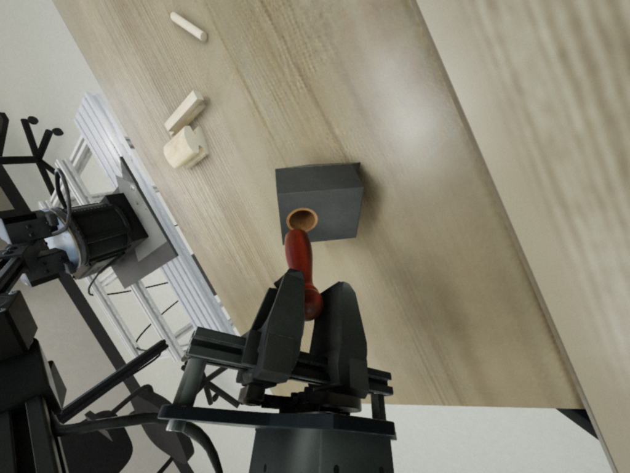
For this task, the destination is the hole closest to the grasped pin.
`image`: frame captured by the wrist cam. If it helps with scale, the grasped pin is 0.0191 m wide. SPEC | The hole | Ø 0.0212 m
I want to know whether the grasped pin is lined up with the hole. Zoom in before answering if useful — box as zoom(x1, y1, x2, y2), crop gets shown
zoom(210, 190, 390, 370)
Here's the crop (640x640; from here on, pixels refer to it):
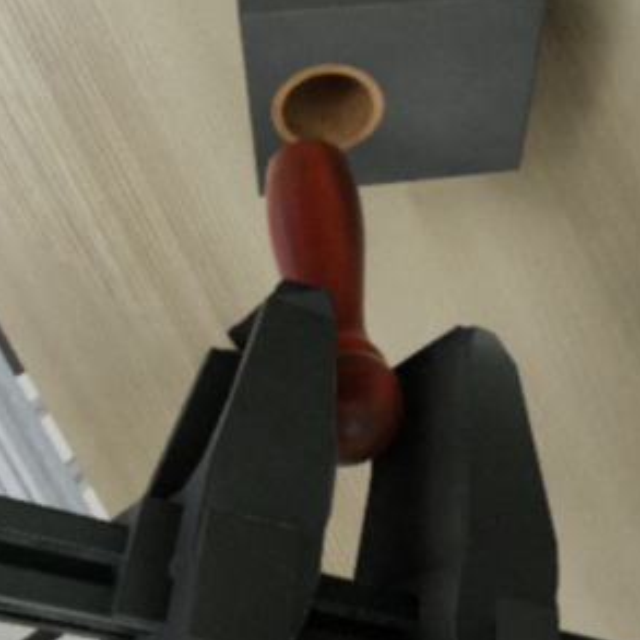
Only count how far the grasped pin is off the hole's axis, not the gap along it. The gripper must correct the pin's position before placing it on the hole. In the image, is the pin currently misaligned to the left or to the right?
To the left
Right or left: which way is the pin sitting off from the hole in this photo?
left
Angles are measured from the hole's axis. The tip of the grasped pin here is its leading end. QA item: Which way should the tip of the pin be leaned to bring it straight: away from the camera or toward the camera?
The tip should be leaned 9° toward the camera.
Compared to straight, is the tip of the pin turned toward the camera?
No
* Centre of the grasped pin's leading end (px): [308, 172]
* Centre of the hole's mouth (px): [328, 110]
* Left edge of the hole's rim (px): [282, 117]
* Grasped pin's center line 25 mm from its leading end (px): [319, 246]
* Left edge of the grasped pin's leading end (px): [266, 179]
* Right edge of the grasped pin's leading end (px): [350, 165]
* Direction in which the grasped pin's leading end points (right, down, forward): [-0.14, -0.55, 0.82]
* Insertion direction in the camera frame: [-0.15, -0.67, 0.72]
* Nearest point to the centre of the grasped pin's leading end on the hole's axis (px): [338, 167]
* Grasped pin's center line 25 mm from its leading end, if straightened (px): [321, 261]
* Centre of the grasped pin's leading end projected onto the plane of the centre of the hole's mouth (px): [300, 114]
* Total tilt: 9 deg
